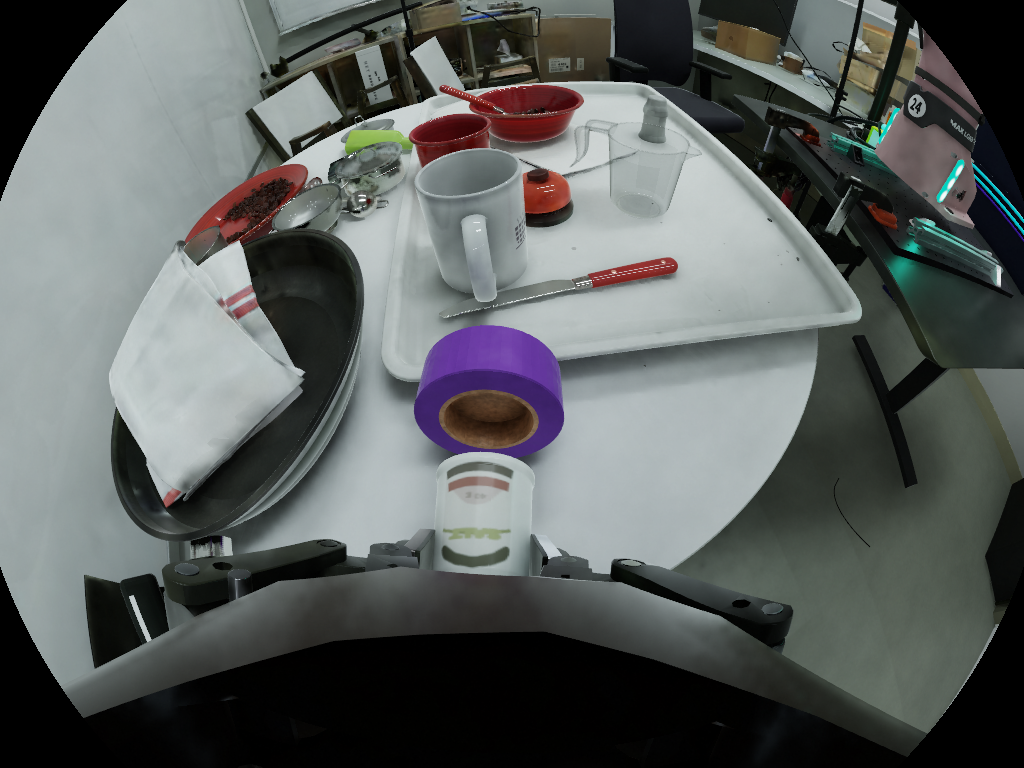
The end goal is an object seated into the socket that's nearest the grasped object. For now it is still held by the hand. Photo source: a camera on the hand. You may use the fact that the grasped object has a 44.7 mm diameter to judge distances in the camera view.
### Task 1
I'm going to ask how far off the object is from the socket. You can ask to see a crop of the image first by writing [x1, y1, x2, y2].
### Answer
[280, 320, 610, 650]
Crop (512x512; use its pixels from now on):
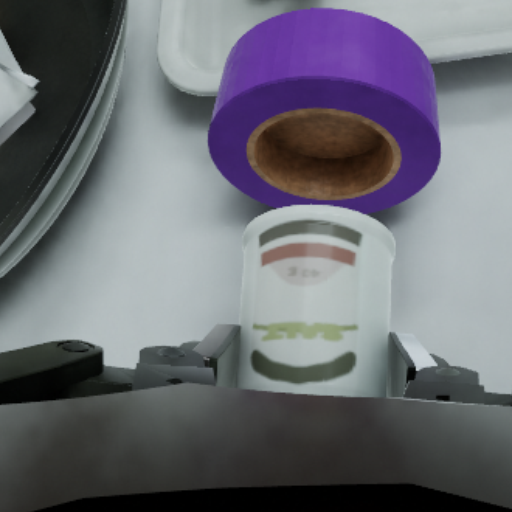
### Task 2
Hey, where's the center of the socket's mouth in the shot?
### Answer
(323, 158)
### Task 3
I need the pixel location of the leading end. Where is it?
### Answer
(318, 243)
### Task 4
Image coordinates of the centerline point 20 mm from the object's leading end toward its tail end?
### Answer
(315, 306)
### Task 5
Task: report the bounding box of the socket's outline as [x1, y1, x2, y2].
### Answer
[253, 113, 393, 196]
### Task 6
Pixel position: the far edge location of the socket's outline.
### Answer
(320, 196)
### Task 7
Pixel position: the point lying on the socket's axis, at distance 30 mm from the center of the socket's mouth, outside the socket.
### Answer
(318, 235)
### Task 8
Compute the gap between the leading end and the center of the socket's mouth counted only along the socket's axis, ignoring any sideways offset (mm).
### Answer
38.0 mm
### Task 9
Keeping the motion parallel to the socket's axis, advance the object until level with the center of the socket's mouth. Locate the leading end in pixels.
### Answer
(325, 141)
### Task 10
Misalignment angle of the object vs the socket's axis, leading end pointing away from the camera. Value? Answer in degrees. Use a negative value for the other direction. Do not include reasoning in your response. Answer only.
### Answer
1
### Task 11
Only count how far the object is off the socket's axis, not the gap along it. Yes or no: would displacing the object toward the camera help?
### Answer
No
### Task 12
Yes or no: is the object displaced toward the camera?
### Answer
Yes
